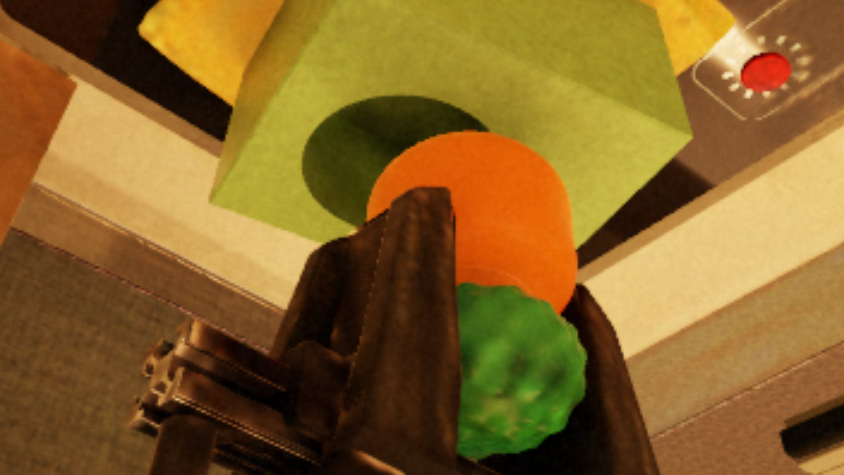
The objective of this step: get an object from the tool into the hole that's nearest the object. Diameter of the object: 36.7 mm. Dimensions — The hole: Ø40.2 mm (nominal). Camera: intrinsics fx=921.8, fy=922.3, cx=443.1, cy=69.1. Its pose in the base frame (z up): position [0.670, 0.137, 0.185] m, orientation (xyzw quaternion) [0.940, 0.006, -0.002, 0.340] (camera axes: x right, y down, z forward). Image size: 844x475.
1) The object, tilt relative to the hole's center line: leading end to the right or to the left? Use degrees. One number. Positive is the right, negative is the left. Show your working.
Leading end at (468, 193)
30 mm back along its center line: (471, 331)
If it were straight, that would be at (471, 332)
The difference has a component of 0.6 px to the right
At about 6.24 px/mm, that's 0.6 / 6.24 = 0.1 mm
Its rear end leans asin(0.1 / 30) = 0° that way
=> 0

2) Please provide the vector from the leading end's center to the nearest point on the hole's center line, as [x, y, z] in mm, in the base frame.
[-12.7, -5.7, 0.0]

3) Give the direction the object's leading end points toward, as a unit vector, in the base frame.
[0.00, -0.02, -1.00]

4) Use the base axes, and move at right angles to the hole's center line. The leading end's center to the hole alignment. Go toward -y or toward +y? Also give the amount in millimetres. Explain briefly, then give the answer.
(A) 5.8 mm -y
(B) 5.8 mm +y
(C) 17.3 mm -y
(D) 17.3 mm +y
Move to the right ≈ -12.6 mm, along [1.00, -0.01, 0.00]
Move further from the camera ≈ 5.9 mm, along [-0.01, -1.00, 0.00]
y: -12.6 × -0.01 + 5.9 × -1.0 = -5.8 mm
=> A

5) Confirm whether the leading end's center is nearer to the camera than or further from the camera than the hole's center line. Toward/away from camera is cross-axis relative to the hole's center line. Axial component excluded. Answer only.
Nearer

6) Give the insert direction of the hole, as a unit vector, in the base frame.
[0.00, 0.00, -1.00]
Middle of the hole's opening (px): (403, 171)
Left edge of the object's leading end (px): (377, 192)
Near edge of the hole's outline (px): (402, 94)
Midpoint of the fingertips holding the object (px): (464, 256)
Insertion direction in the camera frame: [0.01, -0.64, 0.77]
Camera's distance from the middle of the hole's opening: 18.4 cm
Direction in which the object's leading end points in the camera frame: [0.00, -0.63, 0.78]
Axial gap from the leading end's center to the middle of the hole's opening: 11.1 mm
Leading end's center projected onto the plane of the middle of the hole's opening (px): (467, 151)
